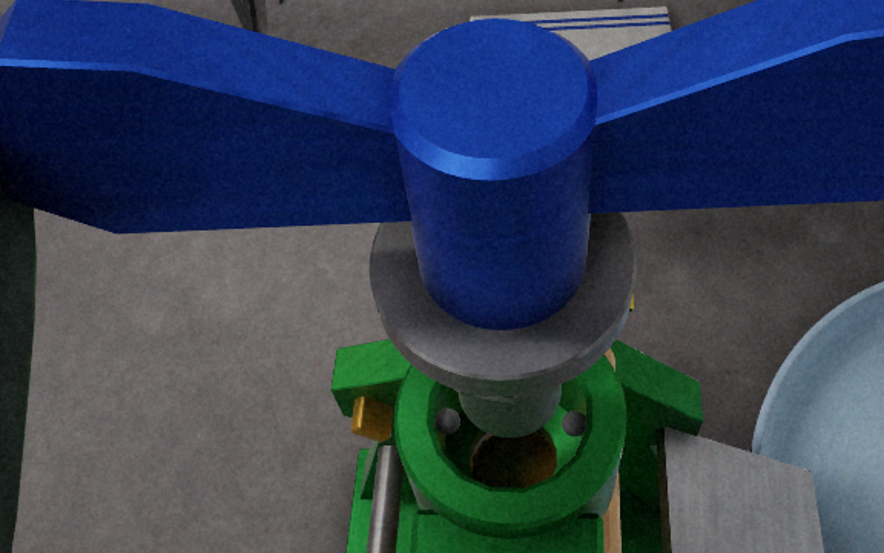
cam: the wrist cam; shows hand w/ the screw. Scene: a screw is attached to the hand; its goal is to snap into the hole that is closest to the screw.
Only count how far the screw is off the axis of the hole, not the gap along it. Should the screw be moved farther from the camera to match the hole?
Yes
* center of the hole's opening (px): [509, 410]
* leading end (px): [510, 393]
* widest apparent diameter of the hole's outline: 157 px
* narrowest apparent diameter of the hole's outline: 145 px
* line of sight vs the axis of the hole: 23 degrees
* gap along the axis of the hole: 10 mm
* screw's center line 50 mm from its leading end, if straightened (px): [492, 107]
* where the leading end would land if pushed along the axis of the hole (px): [512, 425]
